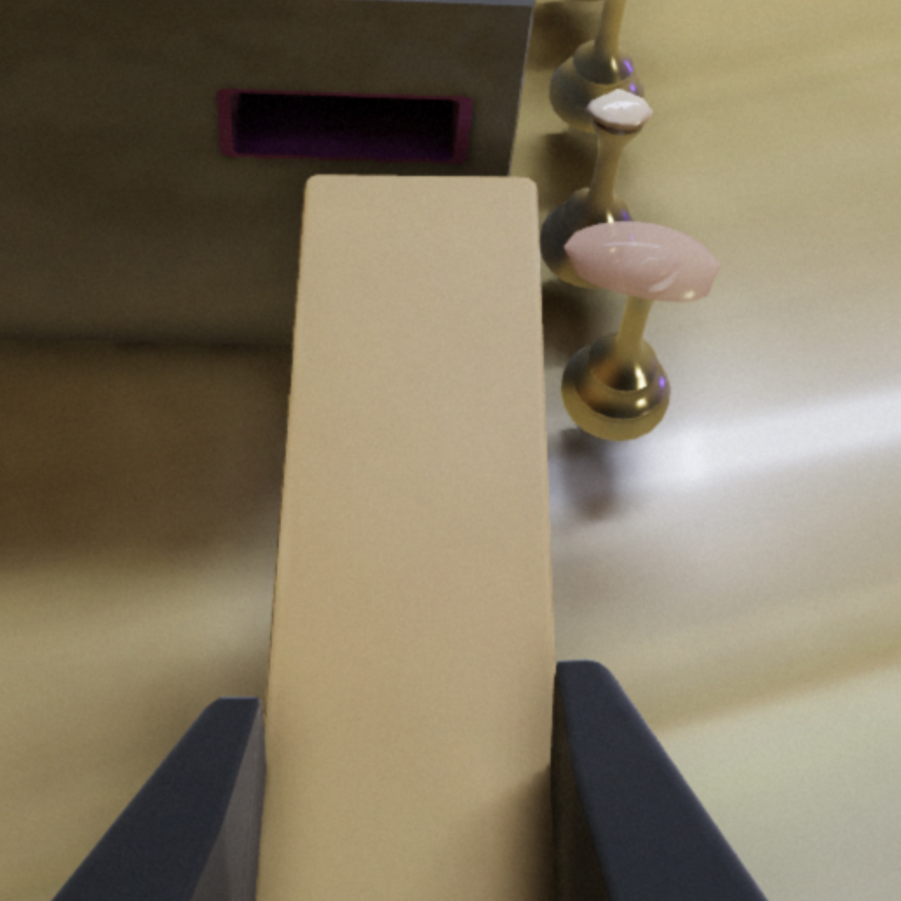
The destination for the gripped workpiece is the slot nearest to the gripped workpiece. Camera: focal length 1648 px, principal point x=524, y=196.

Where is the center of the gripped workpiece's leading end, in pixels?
x=421, y=200

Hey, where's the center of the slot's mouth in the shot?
x=345, y=127

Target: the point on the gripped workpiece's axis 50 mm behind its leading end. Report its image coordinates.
x=410, y=784

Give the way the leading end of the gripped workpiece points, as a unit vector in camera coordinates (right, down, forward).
[-0.02, -0.78, 0.63]

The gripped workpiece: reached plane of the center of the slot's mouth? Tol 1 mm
No

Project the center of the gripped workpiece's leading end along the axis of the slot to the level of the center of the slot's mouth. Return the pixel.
x=420, y=97

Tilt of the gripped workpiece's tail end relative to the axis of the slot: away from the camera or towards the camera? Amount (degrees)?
Towards, 0.7 degrees

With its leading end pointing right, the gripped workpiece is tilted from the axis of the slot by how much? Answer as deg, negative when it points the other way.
1.1

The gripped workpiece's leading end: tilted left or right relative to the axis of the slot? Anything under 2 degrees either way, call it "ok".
ok

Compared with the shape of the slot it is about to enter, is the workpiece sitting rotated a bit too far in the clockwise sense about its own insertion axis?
No

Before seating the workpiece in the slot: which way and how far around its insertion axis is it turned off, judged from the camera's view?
counterclockwise 3.0°

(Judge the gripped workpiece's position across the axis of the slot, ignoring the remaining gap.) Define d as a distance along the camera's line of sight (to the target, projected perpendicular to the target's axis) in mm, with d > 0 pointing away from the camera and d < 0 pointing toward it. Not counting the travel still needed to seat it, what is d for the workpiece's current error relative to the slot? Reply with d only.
-4.3

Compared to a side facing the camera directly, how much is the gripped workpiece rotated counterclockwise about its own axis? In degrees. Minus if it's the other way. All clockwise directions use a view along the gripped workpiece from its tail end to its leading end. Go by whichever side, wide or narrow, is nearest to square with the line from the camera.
0.8
